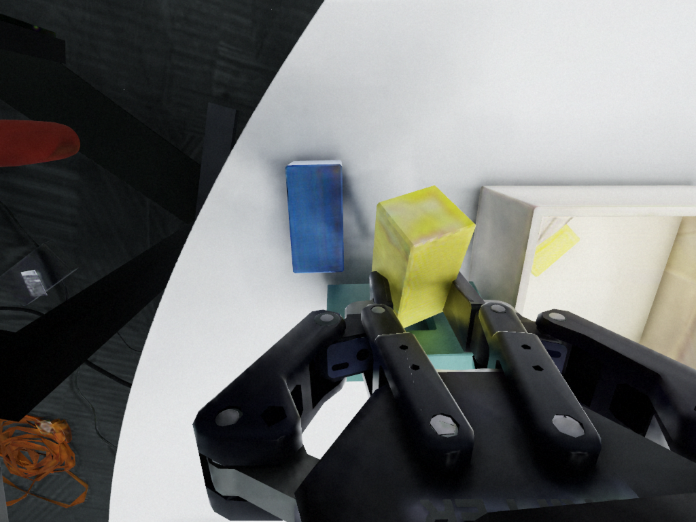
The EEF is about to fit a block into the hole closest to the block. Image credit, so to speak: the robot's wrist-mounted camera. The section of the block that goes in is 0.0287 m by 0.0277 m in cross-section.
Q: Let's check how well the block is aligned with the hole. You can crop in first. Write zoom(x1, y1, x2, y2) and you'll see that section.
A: zoom(330, 110, 590, 370)
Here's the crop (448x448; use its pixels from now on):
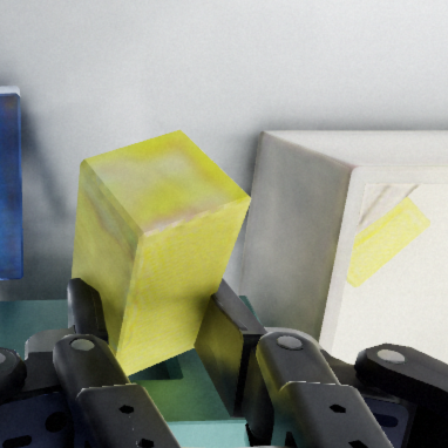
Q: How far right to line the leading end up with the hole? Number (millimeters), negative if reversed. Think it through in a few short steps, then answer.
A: Leading end at (131, 328), hole at (123, 345)
Gap along the axis ≈ 6.7 mm
Pushed straight in, it lands at (129, 345)
Its miss has a component of 6.3 px right
Scale that way ≈ 3.33 px/mm
Offset = 6.3 / 3.33 = 1.9 mm
So: -1.9
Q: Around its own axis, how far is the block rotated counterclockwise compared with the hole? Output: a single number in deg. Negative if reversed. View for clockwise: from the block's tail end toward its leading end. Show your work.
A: Across its leading end, its midline runs from (89, 345) to (171, 312)
Matched to the hole, that would run from (83, 329) to (178, 327)
So it's rolled about 23° counterclockwise
So: +23
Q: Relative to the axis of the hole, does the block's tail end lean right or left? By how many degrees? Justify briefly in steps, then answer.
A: Leading end at (131, 328)
50 mm back along its center line: (156, 207)
If it were straight, that would be at (147, 176)
The difference has a component of 11.0 px right
At about 4.17 px/mm, that's 11.0 / 4.17 = 2.6 mm
Its tail end leans asin(2.6 / 50) = 3° that way, so its leading end points left
So: Right, 3°
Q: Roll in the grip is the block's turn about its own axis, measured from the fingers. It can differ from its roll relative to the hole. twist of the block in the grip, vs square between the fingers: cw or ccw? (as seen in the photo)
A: ccw
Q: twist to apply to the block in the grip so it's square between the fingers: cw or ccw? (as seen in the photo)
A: cw
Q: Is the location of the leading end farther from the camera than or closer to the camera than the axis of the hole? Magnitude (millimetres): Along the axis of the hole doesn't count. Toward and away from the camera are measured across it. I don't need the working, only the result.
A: Farther, 0.5 mm
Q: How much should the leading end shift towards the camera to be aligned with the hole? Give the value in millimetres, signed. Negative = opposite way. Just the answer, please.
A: +0.5
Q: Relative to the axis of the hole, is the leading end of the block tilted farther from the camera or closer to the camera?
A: Farther
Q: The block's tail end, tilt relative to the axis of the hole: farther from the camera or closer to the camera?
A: Closer
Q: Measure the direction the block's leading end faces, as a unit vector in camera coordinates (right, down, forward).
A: [0.01, 0.66, 0.75]
